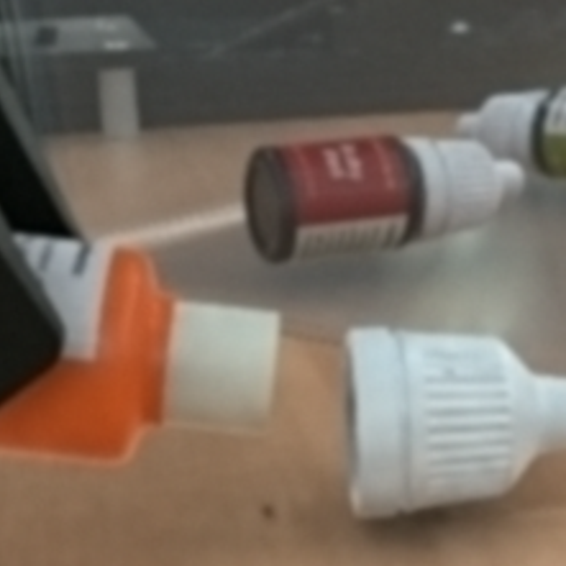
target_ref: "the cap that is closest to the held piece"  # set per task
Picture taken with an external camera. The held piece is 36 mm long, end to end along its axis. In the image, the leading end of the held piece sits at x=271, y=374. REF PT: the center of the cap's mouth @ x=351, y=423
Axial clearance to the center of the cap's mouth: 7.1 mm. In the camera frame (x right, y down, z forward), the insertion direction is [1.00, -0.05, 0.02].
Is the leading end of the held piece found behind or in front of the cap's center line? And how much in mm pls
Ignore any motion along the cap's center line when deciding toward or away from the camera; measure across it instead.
Can't tell exactly from this view: somewhere between 12.0 mm in front and 3.0 mm behind. A closer look or another angle would help.
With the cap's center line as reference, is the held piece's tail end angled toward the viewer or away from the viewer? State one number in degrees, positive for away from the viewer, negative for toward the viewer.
-1
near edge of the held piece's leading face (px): x=273, y=373
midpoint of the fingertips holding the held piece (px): x=31, y=355
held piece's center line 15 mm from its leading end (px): x=100, y=354
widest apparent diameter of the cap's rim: 158 px
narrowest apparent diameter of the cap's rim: 11 px
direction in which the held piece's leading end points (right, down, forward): [0.99, 0.11, 0.05]
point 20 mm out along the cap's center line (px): x=132, y=434
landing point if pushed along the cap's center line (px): x=352, y=370
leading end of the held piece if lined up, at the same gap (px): x=273, y=427
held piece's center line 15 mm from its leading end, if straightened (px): x=100, y=382
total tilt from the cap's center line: 9°
